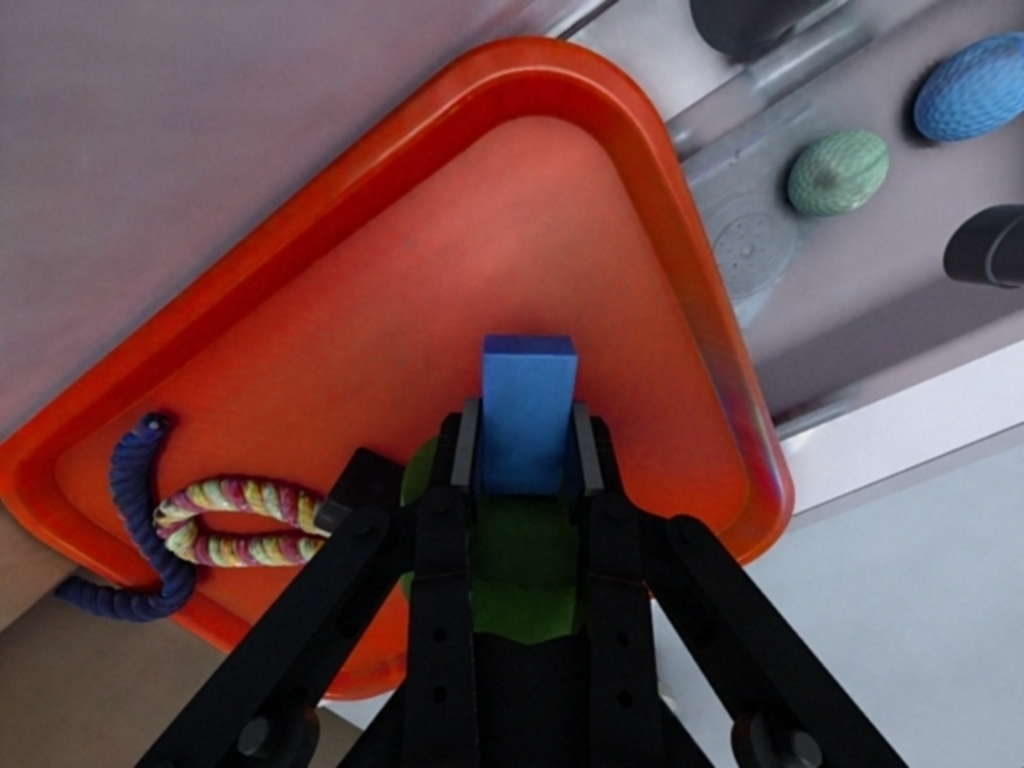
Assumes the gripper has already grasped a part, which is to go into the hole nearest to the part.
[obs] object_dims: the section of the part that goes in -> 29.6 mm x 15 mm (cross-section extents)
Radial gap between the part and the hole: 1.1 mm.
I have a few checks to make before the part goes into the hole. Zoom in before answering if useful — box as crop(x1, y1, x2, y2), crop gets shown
crop(390, 270, 660, 540)
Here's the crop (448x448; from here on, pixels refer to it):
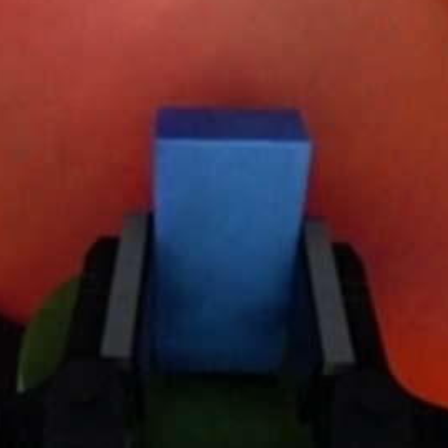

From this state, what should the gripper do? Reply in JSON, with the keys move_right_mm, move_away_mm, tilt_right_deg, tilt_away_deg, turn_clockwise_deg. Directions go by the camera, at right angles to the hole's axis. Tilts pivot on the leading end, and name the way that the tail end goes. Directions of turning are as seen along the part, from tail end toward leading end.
{"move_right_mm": -0.7, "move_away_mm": 2.5, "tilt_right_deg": 8, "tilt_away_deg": 6, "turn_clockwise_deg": 1}

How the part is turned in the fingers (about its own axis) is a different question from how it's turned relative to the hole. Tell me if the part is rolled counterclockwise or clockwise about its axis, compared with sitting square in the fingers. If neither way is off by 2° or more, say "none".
none

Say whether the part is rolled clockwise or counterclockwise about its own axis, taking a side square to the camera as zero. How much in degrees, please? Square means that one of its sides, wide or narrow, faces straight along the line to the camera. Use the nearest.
Counterclockwise, 3°

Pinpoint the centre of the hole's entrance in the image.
[213, 353]

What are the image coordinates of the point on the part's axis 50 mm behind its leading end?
[226, 171]

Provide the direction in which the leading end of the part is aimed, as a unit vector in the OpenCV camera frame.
[-0.03, 0.86, 0.51]

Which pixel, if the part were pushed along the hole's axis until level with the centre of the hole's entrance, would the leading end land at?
[214, 361]
